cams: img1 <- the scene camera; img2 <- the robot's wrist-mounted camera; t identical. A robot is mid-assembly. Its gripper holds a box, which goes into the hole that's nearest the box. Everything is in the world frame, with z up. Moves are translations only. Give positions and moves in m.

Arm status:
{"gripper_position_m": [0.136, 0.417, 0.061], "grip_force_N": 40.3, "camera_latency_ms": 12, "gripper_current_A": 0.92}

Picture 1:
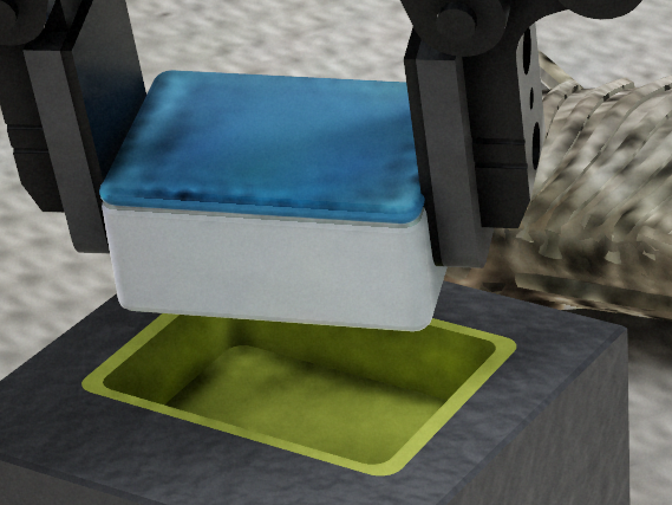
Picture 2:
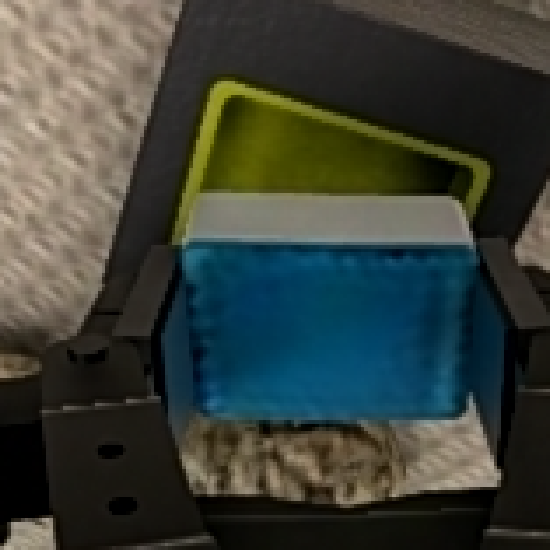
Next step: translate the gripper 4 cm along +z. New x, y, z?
[0.136, 0.417, 0.101]
